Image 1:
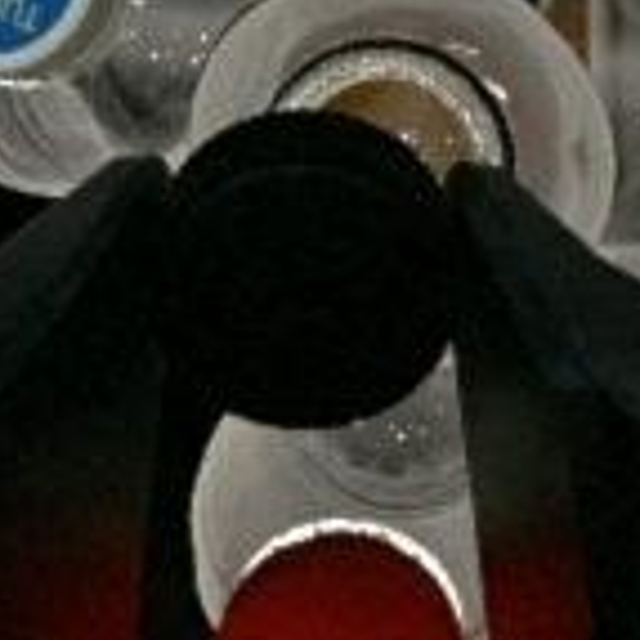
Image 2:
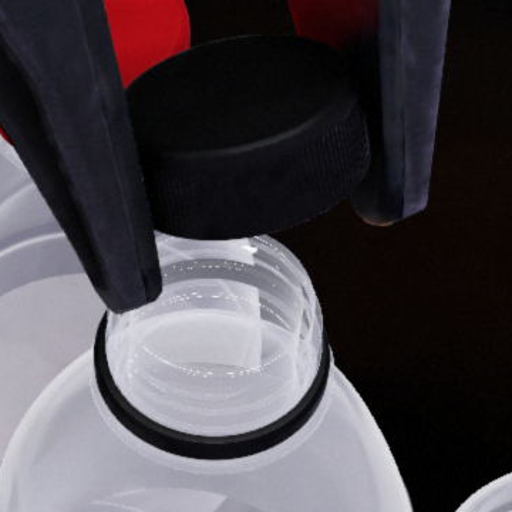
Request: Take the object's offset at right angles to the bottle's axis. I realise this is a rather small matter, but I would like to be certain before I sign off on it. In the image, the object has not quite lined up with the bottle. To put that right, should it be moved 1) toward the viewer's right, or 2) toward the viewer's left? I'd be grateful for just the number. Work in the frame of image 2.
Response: 2
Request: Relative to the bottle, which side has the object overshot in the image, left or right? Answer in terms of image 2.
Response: Right
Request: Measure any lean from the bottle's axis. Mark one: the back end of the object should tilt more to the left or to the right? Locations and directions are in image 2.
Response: right
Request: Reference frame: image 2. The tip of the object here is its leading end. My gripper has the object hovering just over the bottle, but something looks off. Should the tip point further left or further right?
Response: Further left.
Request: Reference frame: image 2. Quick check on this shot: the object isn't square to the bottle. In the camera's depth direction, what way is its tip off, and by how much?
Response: Toward the camera, 18.1°
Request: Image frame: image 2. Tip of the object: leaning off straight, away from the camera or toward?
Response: Toward
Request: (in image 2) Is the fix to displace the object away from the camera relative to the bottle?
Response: No
